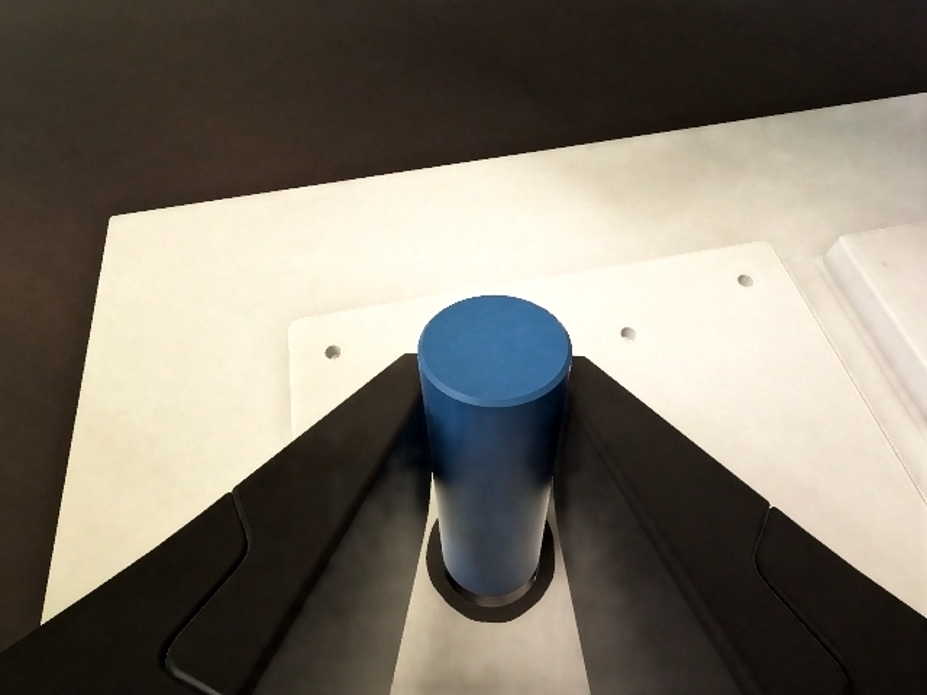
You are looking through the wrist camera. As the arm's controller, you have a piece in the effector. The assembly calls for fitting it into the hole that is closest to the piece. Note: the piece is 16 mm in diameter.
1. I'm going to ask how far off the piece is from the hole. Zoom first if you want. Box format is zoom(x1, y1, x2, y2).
zoom(320, 300, 670, 650)
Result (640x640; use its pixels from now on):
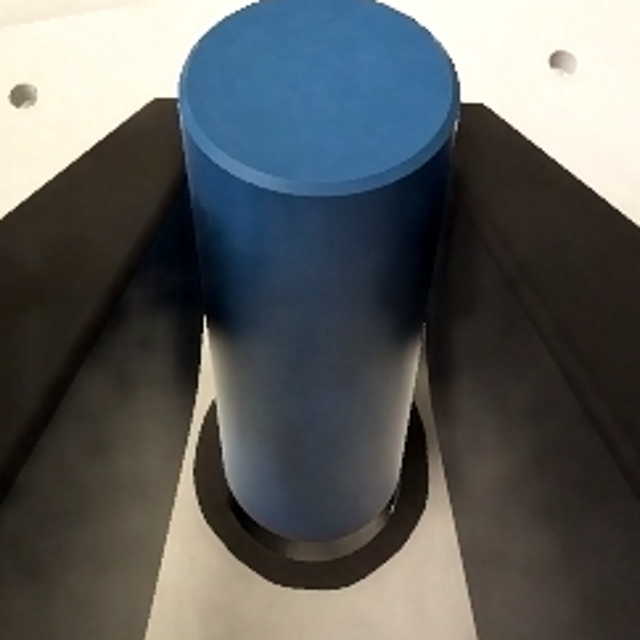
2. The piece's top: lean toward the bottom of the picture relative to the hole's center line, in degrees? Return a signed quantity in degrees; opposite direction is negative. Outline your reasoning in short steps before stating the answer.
Lower end at [311, 453]
30 mm back along its center line: [315, 268]
If it were straight, that would be at [318, 368]
The difference has a component of 104.3 px toward the top of the picture
At about 14.42 px/mm, that's 104.3 / 14.42 = 7.2 mm
Its top leans asin(7.2 / 30) = 14° that way, so its lower end points toward the bottom of the picture
Answer: -14
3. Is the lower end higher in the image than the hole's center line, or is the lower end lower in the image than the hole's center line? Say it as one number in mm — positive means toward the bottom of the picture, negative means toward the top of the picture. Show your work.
Lower end at [311, 453], hole at [311, 461]
Gap along the axis ≈ 3.0 mm
Pushed straight in, it lands at [311, 459]
Its miss has a component of 1.6 px toward the top of the picture
Scale that way ≈ 11.2 px/mm
Offset = 1.6 / 11.2 = 0.1 mm
Answer: -0.1
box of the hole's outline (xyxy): [220, 370, 403, 561]
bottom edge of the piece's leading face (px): [314, 544]
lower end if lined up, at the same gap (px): [311, 455]
